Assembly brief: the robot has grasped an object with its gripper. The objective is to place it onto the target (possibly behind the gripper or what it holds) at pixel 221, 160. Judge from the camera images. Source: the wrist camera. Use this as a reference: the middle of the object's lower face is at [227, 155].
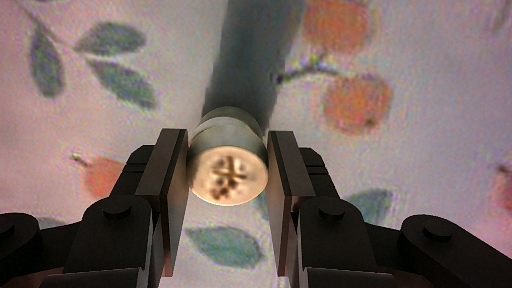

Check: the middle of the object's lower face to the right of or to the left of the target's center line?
Right

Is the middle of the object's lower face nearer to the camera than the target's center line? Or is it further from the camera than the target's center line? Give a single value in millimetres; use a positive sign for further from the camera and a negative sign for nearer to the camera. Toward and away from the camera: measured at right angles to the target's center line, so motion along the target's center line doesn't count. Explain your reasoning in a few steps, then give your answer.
Leading end at [227, 155], target at [221, 160]
Gap along the axis ≈ 7.1 mm
Pushed straight on, it lands at [229, 147]
Its miss has a component of 14.7 px nearer to the camera
Scale that way ≈ 2.85 px/mm
Offset = 14.7 / 2.85 = 5.2 mm
Answer: -5.2

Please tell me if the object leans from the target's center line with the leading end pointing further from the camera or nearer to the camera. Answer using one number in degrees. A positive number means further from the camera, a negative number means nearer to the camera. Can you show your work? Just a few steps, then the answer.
Leading end at [227, 155]
10 mm back along its center line: [227, 177]
If it were straight, that would be at [224, 169]
The difference has a component of 7.9 px further from the camera
At about 3.2 px/mm, that's 7.9 / 3.2 = 2.5 mm
Its rear end leans asin(2.5 / 10) = 14° that way, so its leading end points nearer to the camera
Answer: -14
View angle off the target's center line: 24°
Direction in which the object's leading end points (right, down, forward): [-0.05, -0.60, 0.80]
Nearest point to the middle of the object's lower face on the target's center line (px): [219, 169]
